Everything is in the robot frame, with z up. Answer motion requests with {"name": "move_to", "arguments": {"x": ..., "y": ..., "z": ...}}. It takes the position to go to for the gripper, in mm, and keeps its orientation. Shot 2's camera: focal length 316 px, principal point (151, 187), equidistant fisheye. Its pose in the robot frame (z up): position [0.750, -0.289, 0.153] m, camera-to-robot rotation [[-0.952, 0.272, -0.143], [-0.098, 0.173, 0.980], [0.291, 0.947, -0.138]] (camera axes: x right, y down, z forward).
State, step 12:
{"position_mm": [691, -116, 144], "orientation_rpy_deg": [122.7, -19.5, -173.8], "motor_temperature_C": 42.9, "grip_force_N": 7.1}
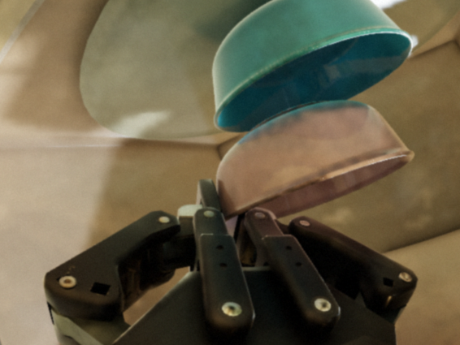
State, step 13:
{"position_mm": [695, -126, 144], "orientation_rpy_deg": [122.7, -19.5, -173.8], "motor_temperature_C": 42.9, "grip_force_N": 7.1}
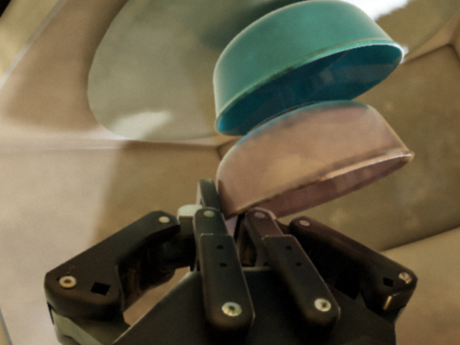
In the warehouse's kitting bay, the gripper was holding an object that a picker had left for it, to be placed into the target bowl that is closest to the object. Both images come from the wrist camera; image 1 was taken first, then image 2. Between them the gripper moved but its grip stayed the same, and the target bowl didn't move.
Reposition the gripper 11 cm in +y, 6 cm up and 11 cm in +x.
{"name": "move_to", "arguments": {"x": 805, "y": -16, "z": 204}}

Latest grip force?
7.1 N
